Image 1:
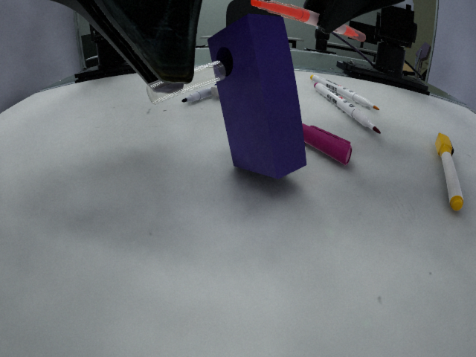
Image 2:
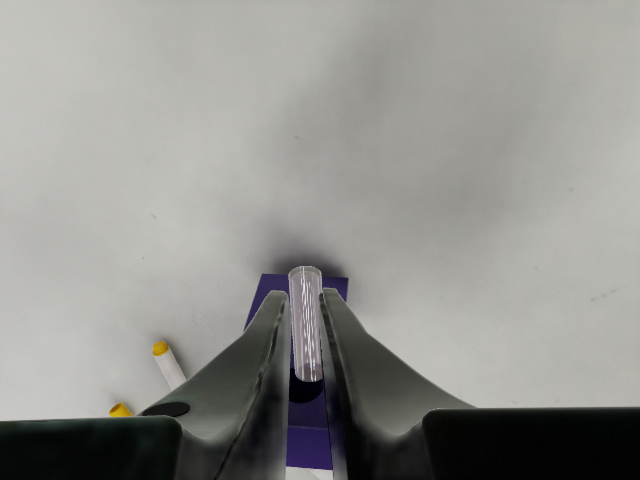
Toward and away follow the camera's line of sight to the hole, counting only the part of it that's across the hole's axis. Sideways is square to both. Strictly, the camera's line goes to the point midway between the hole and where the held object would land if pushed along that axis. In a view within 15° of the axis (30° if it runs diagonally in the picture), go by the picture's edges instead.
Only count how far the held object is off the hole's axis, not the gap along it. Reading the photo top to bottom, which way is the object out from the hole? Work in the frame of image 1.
Toward the bottom
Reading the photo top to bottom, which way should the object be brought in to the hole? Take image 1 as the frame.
Toward the top
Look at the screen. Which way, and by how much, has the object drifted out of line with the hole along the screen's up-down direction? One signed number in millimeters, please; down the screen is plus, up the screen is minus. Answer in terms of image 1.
+3.9 mm
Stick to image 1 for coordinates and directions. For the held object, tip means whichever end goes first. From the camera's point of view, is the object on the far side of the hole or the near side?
The far side
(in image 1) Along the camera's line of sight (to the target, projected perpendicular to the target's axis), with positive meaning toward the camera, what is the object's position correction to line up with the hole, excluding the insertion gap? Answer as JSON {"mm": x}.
{"mm": 2.2}
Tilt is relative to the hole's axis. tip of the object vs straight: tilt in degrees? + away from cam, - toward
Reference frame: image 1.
+3°
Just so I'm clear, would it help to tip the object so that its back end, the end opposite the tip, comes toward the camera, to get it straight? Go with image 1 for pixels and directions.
No
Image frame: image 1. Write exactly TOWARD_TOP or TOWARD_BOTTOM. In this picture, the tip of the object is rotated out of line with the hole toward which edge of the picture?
TOWARD_TOP
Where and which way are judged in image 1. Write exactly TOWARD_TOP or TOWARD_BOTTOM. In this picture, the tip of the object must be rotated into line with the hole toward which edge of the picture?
TOWARD_BOTTOM
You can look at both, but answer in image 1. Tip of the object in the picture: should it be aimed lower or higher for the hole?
lower
